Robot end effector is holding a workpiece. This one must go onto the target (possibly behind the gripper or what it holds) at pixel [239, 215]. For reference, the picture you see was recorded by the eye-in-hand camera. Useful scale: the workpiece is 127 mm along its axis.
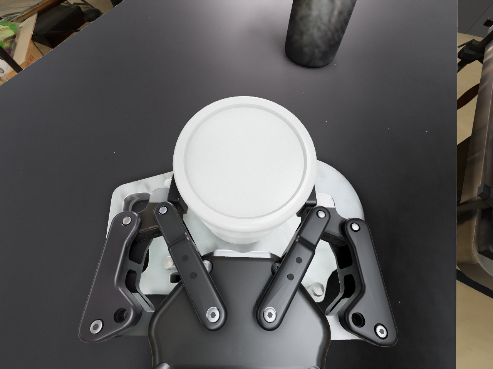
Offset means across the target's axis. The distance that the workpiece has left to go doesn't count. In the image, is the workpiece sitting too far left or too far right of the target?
Right
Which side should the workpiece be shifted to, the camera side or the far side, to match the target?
The camera side, 8 mm.
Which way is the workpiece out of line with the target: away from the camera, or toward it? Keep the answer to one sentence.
It is out of line away from the camera.
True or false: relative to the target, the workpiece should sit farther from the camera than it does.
False
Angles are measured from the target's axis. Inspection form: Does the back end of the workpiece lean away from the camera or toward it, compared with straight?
The back end leans 13° toward the camera.
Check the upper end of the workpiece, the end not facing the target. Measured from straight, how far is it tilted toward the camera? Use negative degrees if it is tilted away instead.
13°
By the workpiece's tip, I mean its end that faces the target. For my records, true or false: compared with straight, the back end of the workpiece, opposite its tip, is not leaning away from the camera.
True
